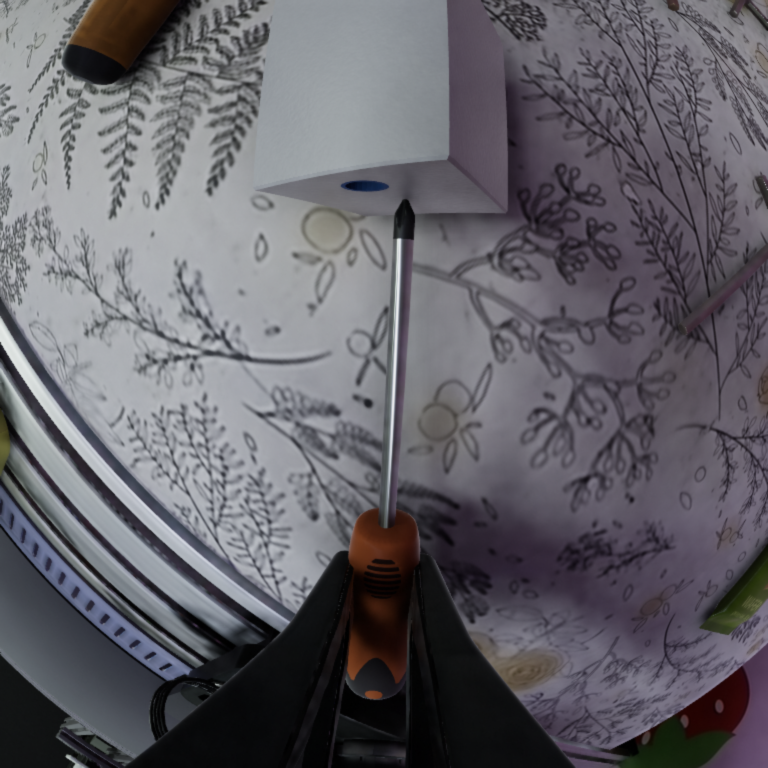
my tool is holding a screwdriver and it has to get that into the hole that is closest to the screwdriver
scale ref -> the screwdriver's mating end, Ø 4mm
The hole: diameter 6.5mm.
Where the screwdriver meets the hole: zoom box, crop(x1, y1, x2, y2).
crop(300, 140, 480, 320)
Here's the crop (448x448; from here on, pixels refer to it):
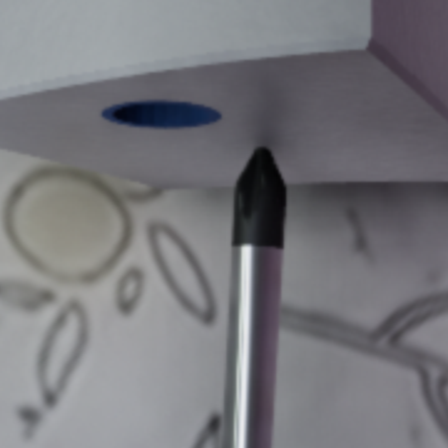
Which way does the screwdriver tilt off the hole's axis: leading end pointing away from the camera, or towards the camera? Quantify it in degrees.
2° towards
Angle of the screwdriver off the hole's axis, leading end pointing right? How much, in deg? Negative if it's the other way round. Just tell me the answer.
1
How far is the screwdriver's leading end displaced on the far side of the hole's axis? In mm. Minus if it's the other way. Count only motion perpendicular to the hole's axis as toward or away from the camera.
8.8
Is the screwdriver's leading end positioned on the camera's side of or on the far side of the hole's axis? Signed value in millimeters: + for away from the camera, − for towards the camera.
8.8
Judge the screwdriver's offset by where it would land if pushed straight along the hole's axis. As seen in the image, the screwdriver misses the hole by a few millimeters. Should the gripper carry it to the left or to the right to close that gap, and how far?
To the left, 7.2 mm
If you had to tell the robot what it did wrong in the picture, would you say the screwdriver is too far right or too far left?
I'd say it's too far right.
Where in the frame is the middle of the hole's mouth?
(161, 115)
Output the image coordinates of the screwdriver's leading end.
(262, 148)
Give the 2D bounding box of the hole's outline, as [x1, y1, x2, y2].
[112, 103, 210, 126]
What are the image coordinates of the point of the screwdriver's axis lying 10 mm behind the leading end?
(255, 276)
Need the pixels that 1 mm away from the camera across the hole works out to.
3.6
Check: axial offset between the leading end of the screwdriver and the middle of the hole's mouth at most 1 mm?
Yes
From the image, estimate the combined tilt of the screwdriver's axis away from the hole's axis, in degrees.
3
